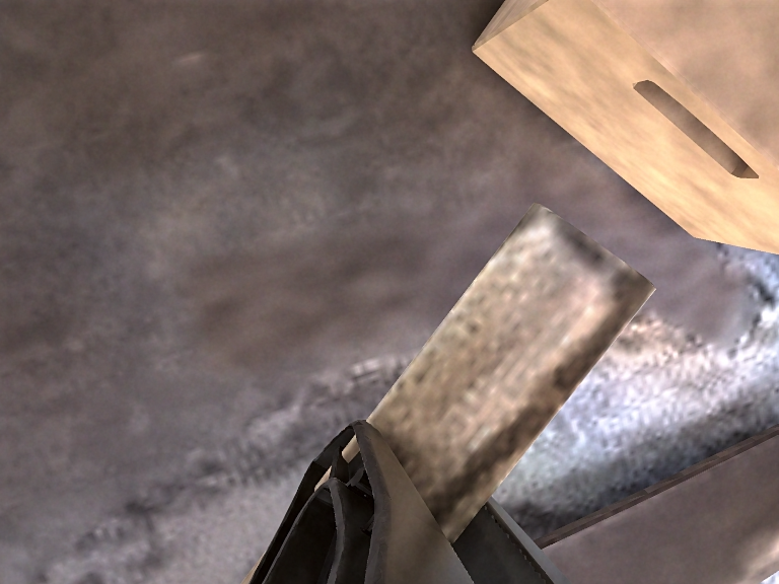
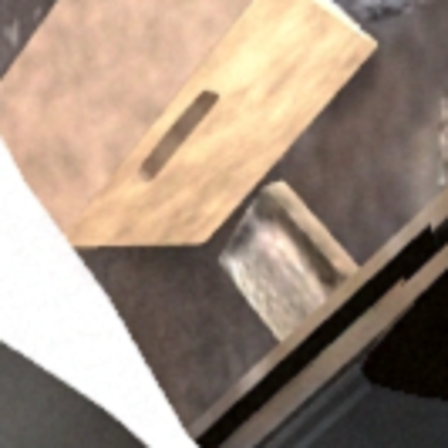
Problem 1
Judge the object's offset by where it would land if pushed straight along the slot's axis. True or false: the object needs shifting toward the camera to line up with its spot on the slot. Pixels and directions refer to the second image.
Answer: True
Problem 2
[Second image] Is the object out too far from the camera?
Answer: Yes
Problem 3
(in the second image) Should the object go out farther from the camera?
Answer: No
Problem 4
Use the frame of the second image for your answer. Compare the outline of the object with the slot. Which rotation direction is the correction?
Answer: Clockwise
